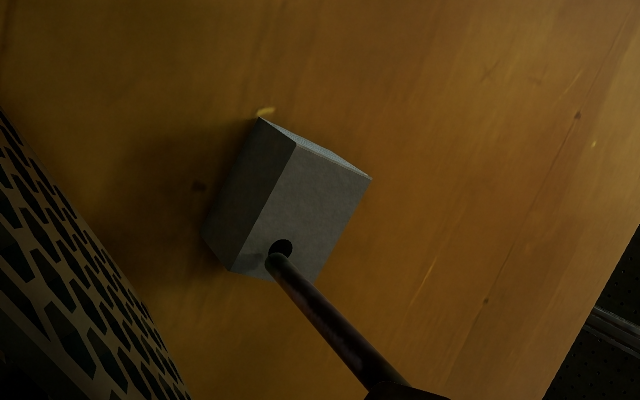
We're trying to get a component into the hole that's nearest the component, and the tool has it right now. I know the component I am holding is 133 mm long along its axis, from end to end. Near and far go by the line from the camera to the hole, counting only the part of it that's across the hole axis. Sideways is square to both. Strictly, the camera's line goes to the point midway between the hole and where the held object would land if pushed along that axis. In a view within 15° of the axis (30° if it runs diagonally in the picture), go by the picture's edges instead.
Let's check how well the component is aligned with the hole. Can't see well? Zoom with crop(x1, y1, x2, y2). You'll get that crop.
crop(220, 220, 330, 330)
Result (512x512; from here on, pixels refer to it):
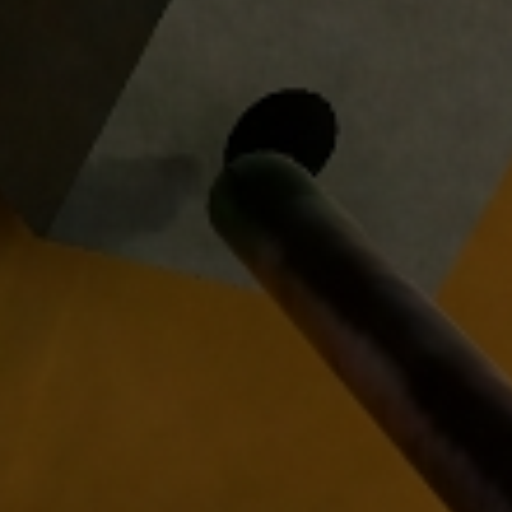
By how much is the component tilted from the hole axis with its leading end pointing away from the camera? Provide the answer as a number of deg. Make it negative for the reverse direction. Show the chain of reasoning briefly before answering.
If it were straight, the component would be seen about 42° from end-on
It's seen about 28° from end-on
Its tail end leans 42 - 28 = 14° nearer to the camera, so its leading end points further from the camera
Answer: 14
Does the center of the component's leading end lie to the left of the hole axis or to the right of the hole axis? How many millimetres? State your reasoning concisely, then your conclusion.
Leading end at [251, 192], hole at [281, 143]
Gap along the axis ≈ 3.8 mm
Pushed straight in, it lands at [231, 169]
Its miss has a component of 54.8 px to the left
Scale that way ≈ 11.85 px/mm
Offset = 54.8 / 11.85 = 4.6 mm
Answer: 4.6 mm left
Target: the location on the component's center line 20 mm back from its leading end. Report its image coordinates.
[334, 284]
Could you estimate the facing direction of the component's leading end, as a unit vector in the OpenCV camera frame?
[-0.39, -0.26, 0.88]
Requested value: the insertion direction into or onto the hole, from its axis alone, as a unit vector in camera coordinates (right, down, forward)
[-0.51, -0.41, 0.75]
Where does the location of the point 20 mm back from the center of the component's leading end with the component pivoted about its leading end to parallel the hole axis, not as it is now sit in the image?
[367, 319]
